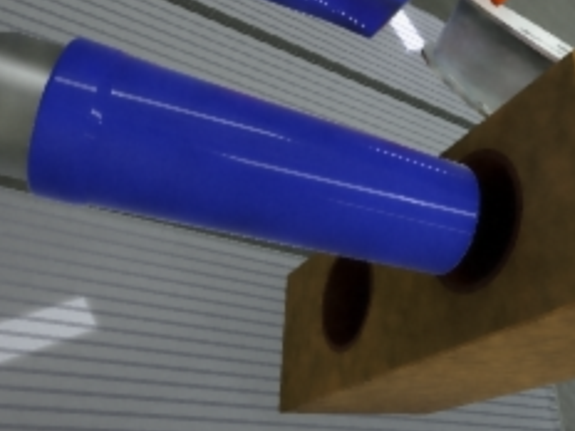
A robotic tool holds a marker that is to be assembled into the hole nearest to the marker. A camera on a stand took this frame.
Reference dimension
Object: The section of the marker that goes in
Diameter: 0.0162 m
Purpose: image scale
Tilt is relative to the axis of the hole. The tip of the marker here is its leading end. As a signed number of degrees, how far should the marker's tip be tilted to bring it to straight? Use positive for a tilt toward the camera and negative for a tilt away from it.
-9°
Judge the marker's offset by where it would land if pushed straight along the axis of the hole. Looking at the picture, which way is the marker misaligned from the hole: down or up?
Down
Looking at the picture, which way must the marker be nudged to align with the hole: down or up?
Up
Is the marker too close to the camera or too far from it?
Too close
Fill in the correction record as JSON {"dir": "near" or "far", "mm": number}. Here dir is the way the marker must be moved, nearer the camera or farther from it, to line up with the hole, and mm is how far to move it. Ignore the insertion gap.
{"dir": "far", "mm": 2.1}
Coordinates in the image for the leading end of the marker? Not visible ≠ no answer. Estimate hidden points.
(452, 220)
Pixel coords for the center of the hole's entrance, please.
(470, 219)
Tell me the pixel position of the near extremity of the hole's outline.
(513, 230)
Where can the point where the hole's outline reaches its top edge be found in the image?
(486, 156)
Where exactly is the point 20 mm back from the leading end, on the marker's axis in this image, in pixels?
(312, 183)
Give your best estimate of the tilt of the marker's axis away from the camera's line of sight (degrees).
64°
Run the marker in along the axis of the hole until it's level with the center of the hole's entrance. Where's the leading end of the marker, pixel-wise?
(477, 226)
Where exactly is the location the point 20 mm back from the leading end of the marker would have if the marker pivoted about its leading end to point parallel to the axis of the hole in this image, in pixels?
(318, 186)
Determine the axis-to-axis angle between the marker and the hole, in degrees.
9°
